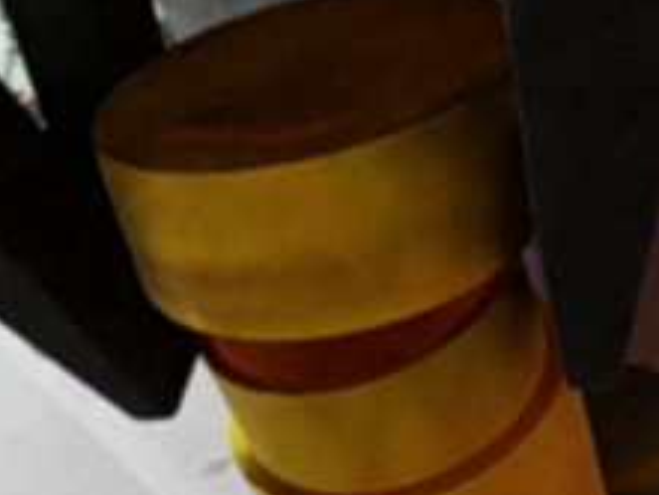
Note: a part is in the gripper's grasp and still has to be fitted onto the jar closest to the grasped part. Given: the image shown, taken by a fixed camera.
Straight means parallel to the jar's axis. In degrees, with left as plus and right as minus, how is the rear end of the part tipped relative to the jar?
-6°
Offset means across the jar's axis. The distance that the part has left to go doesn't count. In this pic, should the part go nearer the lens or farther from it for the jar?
Farther
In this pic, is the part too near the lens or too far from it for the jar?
Too near
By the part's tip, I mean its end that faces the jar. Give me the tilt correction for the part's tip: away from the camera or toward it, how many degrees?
Away from the camera, 2°
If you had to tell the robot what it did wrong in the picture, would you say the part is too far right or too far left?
I'd say it's too far right.
